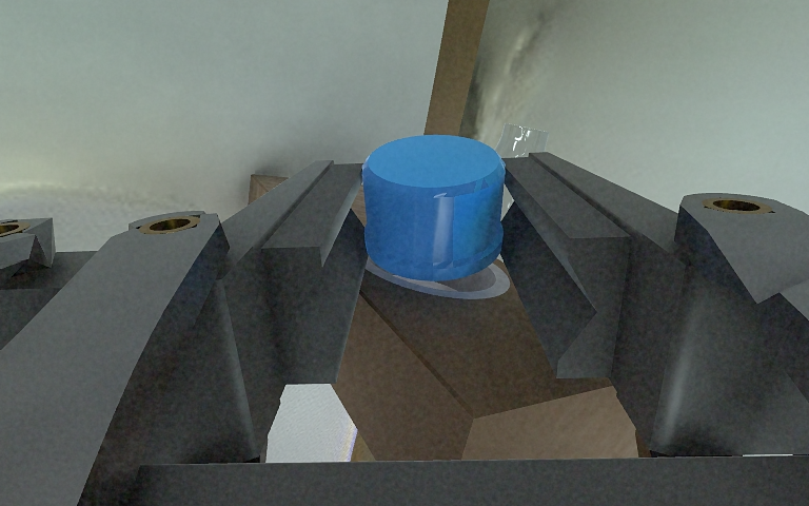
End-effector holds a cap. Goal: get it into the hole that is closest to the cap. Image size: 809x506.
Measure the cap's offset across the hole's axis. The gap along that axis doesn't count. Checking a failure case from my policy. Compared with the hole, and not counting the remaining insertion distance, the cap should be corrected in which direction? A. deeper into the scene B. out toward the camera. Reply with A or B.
A
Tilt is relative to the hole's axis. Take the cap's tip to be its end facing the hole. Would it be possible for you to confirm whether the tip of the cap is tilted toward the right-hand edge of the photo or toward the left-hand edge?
It is tilted toward the right-hand edge.
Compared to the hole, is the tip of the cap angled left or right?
Right.
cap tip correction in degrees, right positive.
-11
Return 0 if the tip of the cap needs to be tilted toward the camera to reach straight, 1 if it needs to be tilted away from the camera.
0
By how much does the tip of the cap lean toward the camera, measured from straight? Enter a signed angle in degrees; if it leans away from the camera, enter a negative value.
-18°
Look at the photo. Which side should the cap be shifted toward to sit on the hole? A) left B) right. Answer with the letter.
B
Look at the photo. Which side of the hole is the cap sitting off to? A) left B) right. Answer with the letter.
A
